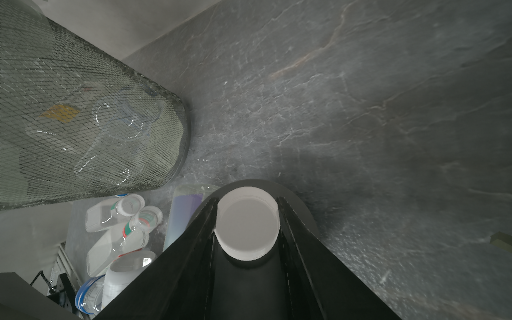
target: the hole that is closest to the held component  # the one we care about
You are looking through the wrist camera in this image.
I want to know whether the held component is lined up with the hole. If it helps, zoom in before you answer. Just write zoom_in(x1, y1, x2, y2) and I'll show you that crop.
zoom_in(200, 170, 330, 300)
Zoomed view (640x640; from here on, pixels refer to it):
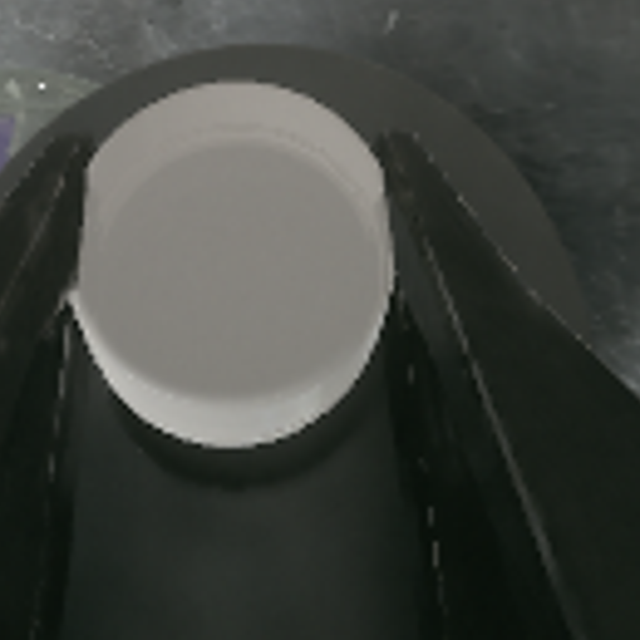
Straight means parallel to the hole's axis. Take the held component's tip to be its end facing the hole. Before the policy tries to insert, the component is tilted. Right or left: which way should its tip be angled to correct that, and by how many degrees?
Right, 4 degrees
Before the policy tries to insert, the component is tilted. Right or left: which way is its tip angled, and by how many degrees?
Left, 4 degrees
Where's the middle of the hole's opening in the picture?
(242, 312)
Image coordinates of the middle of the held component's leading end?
(235, 270)
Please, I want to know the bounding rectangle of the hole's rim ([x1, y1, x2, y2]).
[97, 177, 389, 490]
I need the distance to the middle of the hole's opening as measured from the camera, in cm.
12.6 cm
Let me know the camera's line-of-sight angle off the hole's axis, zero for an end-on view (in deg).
19°
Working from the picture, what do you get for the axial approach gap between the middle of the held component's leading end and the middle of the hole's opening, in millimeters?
17.5 mm
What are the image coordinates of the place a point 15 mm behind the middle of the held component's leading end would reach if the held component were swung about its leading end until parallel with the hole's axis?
(221, 222)
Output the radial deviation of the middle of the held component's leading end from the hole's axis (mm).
0.9 mm
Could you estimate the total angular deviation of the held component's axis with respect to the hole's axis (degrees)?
5°
